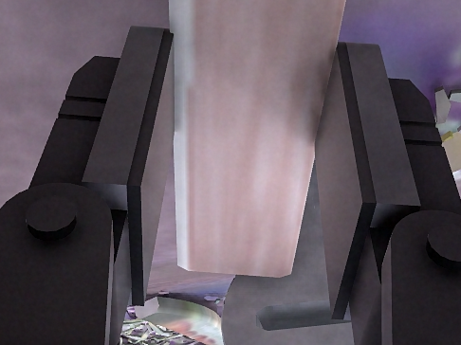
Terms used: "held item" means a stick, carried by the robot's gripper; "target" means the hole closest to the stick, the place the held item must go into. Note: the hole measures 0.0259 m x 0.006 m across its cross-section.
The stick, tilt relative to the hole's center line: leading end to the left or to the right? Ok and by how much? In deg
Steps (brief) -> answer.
Leading end at (234, 264)
50 mm back along its center line: (248, 103)
If it were straight, that would be at (169, 128)
The difference has a component of 82.3 px to the right
At about 6.11 px/mm, that's 82.3 / 6.11 = 13.5 mm
Its back end leans asin(13.5 / 50) = 16° that way, so its leading end points to the left
=> Left, 16 deg

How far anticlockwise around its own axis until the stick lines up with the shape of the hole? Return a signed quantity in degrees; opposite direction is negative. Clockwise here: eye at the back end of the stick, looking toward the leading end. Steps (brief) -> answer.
Across its leading end, its midline runs from (178, 260) to (291, 268)
Matched to the hole, that would run from (177, 263) to (291, 265)
So it's rolled about 4° clockwise
=> +4

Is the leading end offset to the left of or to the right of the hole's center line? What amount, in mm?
Left, 11.7 mm

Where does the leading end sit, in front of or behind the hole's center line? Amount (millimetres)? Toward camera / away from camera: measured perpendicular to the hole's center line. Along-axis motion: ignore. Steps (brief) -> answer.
Leading end at (234, 264), hole at (310, 313)
Gap along the axis ≈ 17.4 mm
Pushed straight in, it lands at (249, 296)
Its miss has a component of 39.4 px away from the viewer
Scale that way ≈ 3.98 px/mm
Offset = 39.4 / 3.98 = 9.9 mm
=> Behind, 9.9 mm
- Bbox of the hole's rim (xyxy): [255, 297, 367, 330]
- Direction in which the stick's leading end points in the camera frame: [-0.05, 0.66, 0.75]
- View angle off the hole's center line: 23 deg
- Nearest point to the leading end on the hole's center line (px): (300, 282)
